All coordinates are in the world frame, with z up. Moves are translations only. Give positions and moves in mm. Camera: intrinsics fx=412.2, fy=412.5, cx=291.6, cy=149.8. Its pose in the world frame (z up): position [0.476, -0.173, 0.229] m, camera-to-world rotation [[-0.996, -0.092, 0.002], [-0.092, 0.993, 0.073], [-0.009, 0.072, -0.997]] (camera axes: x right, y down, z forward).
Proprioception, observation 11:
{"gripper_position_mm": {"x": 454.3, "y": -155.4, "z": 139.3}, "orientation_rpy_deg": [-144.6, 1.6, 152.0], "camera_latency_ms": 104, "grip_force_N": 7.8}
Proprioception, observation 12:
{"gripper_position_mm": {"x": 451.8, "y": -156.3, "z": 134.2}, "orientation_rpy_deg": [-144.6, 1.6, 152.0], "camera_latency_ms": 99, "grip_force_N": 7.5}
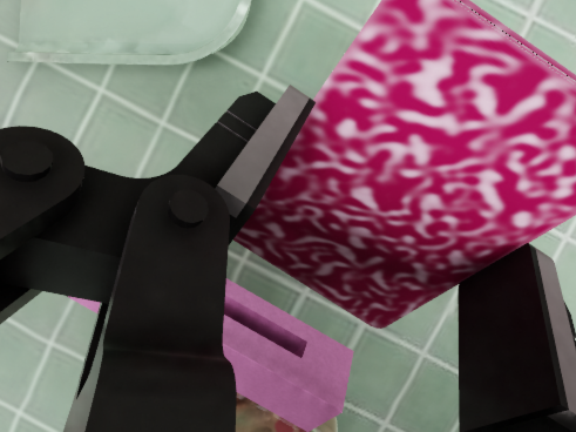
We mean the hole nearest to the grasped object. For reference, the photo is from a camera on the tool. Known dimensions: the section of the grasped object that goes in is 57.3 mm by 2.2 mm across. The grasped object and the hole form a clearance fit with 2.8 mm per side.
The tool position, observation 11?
{"x": 454.3, "y": -155.4, "z": 139.3}

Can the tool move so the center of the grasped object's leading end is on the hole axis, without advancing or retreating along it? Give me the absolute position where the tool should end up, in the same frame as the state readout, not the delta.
{"x": 453.5, "y": -165.9, "z": 122.5}
